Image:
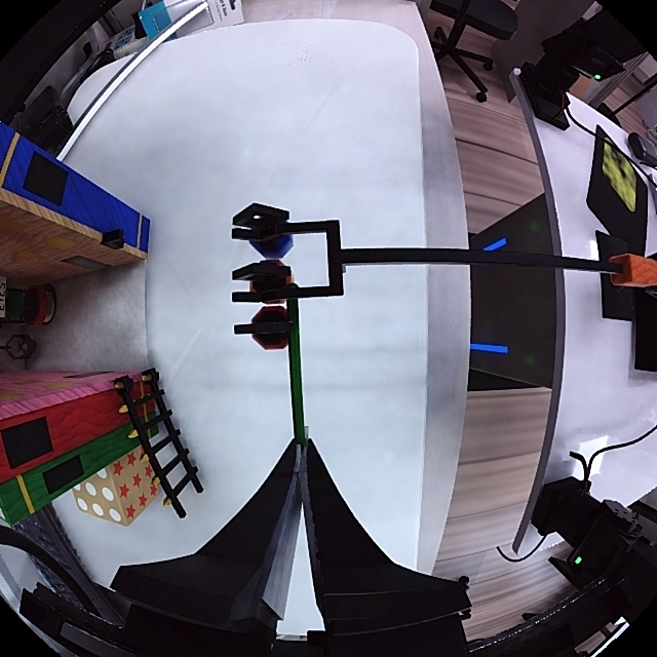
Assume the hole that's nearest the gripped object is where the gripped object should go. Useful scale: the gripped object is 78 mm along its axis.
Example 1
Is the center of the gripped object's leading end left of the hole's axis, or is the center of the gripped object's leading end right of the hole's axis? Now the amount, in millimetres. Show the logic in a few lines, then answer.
Leading end at (291, 282), hole at (261, 277)
Gap along the axis ≈ 0.6 mm
Pushed straight in, it lands at (291, 280)
Its miss has a component of 30.4 px right
Scale that way ≈ 3.03 px/mm
Offset = 30.4 / 3.03 = 10.0 mm
So: right, 10.0 mm
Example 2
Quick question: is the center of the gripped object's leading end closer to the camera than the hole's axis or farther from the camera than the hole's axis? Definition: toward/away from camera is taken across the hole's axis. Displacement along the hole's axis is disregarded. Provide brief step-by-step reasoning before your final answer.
Leading end at (291, 282), hole at (261, 277)
Gap along the axis ≈ 0.6 mm
Pushed straight in, it lands at (291, 280)
Its miss has a component of 4.5 px farther from the camera
Scale that way ≈ 0.49 px/mm
Offset = 4.5 / 0.49 = 9.2 mm
So: farther
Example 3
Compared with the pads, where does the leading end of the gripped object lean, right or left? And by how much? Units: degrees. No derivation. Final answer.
0°
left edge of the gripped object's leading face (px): (284, 282)
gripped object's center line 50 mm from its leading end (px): (298, 421)
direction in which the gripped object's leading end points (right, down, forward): [-0.03, -1.00, -0.08]
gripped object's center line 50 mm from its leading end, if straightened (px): (300, 424)
